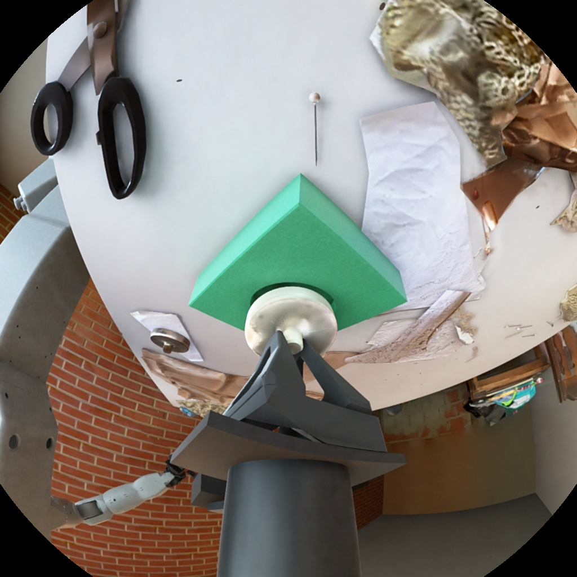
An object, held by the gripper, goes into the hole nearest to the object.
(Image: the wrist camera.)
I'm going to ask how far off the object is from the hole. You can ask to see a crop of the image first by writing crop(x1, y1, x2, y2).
crop(210, 210, 380, 380)
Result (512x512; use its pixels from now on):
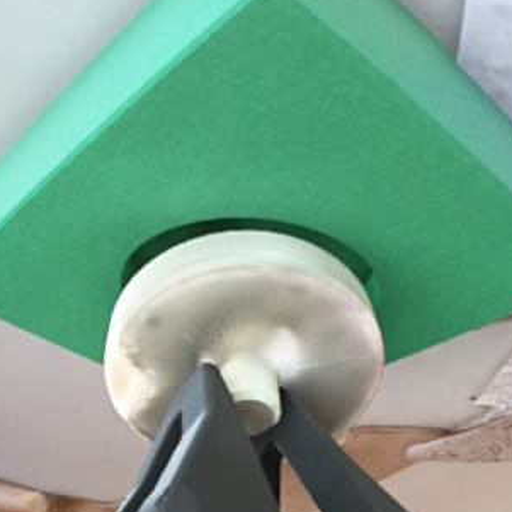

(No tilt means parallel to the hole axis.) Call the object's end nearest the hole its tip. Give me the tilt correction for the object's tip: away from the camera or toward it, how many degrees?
Toward the camera, 23.4°

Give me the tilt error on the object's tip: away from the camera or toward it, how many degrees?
Away from the camera, 23.4°

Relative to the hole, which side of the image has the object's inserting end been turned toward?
Left

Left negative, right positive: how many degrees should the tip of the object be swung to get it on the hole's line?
4.7°

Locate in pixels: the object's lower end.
x=243, y=343

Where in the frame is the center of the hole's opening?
x=249, y=297

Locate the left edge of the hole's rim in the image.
x=120, y=289

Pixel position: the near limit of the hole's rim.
x=254, y=217

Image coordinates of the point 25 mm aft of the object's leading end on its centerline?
x=247, y=410

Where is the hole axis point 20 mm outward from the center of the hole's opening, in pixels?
x=244, y=363

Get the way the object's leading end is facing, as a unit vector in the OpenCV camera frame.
[-0.03, -0.50, 0.86]

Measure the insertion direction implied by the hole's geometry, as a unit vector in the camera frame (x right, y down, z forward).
[0.06, -0.80, 0.60]

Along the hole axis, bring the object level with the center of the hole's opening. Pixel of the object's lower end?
x=246, y=296

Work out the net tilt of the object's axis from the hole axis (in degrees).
23.8°
